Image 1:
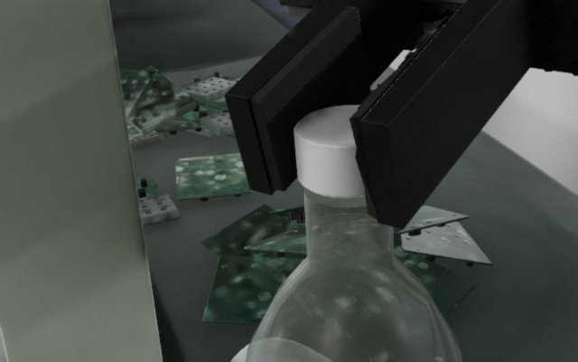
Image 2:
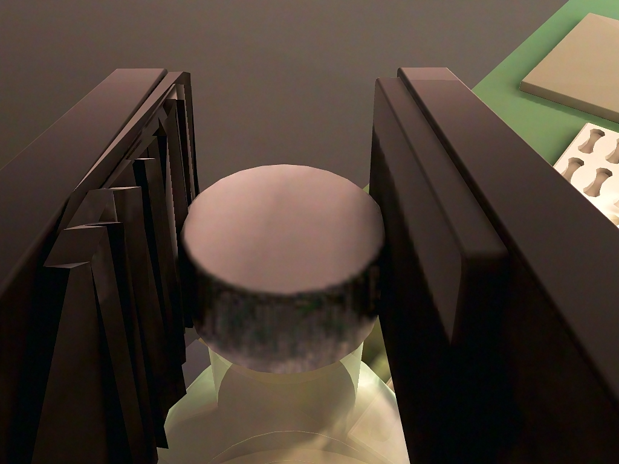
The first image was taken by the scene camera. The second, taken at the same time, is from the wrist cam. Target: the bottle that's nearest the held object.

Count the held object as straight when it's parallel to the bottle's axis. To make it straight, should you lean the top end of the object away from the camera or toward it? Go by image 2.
toward
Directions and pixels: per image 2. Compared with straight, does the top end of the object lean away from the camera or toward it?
away
